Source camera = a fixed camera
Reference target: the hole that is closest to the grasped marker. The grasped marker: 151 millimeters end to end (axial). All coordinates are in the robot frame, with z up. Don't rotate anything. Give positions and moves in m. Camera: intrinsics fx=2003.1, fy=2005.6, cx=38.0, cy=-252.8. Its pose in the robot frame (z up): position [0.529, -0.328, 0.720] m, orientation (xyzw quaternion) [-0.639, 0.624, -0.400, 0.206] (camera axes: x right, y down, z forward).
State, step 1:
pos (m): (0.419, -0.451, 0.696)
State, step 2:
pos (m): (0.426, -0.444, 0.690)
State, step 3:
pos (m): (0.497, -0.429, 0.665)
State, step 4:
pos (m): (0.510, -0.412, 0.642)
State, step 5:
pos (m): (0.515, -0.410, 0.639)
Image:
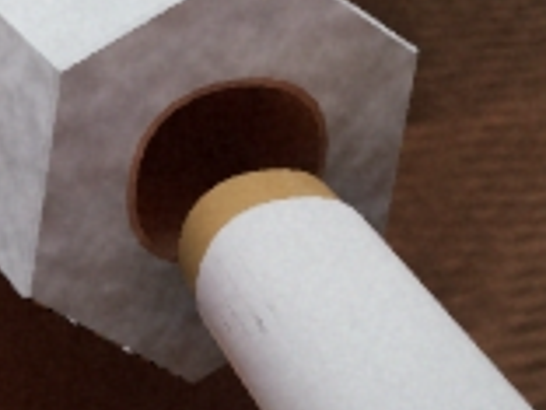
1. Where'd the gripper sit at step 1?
(0.419, -0.451, 0.696)
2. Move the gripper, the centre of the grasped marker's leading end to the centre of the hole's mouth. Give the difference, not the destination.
(0.003, 0.003, 0.003)
